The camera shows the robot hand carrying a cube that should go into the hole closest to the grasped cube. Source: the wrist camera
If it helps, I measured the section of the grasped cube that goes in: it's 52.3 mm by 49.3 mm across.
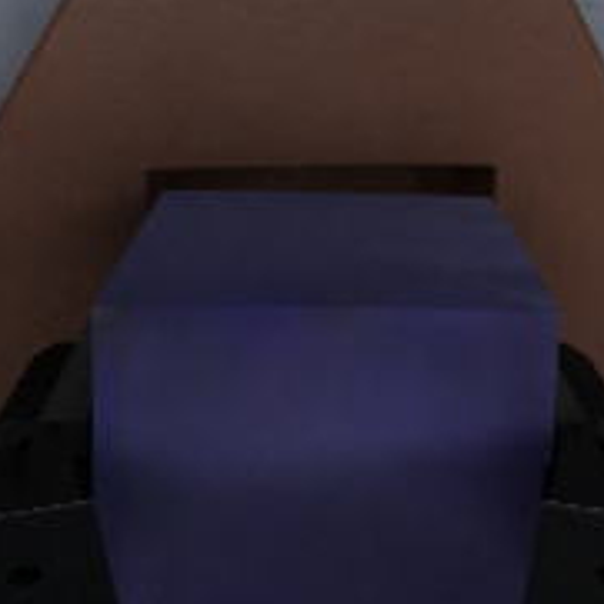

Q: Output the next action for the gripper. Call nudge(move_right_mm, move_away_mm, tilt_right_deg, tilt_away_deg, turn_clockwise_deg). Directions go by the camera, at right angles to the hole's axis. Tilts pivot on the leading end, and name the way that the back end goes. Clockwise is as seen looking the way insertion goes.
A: nudge(0.1, 0.1, 7, 0, 0)

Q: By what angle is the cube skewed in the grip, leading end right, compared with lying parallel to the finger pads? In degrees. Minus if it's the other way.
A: 0
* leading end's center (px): (323, 355)
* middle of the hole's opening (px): (320, 346)
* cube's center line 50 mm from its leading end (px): (333, 535)
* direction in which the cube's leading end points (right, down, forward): [0.00, -0.19, 0.98]
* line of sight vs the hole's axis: 21°
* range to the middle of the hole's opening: 17.6 cm
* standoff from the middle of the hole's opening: 4 mm
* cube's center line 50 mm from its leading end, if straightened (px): (382, 515)
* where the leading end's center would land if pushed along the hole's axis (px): (319, 346)
